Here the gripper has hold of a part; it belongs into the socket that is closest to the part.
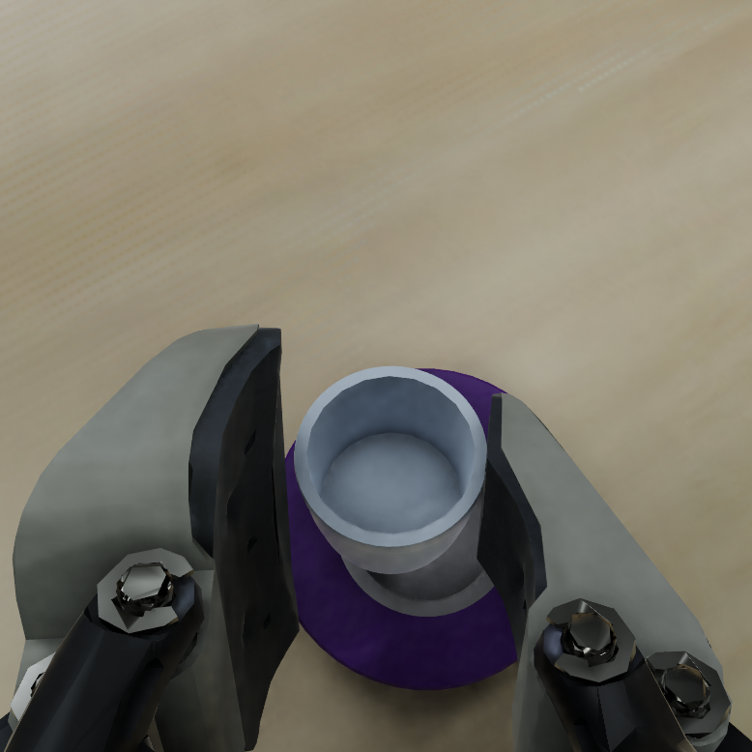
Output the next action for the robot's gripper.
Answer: Tilt the part's top 13 degrees toward the bottom of the picture, pivoting on its bottom. Shift the part 6.5 mm to the right and 1.6 mm toward the bottom of the picture. Then guide it straight in.

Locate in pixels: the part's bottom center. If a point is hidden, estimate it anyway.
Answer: (391,503)

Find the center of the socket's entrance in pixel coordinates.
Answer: (426,519)

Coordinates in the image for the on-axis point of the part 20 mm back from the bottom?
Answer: (391,457)

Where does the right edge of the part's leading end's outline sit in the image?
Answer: (463,503)

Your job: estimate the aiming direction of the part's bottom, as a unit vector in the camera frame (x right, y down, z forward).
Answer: [-0.01, 0.55, 0.83]

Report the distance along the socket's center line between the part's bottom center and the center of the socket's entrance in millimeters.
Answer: Can't tell exactly from nearly end-on: probably 2 to 19 mm. A look from the side would help.

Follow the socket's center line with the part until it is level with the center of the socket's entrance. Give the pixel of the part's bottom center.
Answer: (391,510)
